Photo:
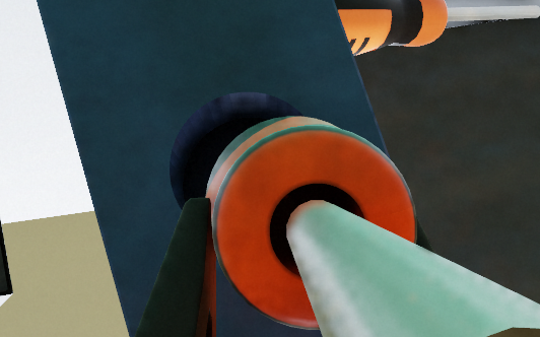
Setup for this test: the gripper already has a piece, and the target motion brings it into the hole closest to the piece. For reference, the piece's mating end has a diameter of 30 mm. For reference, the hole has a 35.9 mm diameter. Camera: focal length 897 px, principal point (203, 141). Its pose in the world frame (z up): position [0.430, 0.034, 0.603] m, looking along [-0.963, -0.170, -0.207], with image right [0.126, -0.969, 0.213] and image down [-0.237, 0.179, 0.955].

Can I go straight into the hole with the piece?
Not yet. Tilt the piece's tail end 9° toward the top of the picture, pivoting on its leading end. Shift the piece 8.9 mm to the left and 7.1 mm toward the top of the picture. Then guide it straight in.
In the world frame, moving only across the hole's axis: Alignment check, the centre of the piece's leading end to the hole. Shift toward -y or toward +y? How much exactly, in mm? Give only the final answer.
+y, 7.0 mm
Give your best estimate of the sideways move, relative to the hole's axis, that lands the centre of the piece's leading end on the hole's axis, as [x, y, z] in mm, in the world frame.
[-1.6, 7.0, -8.8]
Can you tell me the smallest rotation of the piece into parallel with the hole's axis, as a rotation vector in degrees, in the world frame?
[-2, 9, -1]
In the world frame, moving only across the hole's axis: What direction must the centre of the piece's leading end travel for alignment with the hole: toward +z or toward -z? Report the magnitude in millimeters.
-z, 8.8 mm
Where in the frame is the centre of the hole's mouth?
(246, 167)
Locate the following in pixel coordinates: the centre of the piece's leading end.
(285, 195)
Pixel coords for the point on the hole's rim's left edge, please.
(169, 168)
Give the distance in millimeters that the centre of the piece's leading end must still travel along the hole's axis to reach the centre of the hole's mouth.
Unclear when looking along the axis: roughly 0 to 13 mm. A look from the side would settle it.
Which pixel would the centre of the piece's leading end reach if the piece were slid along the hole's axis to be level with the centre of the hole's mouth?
(285, 197)
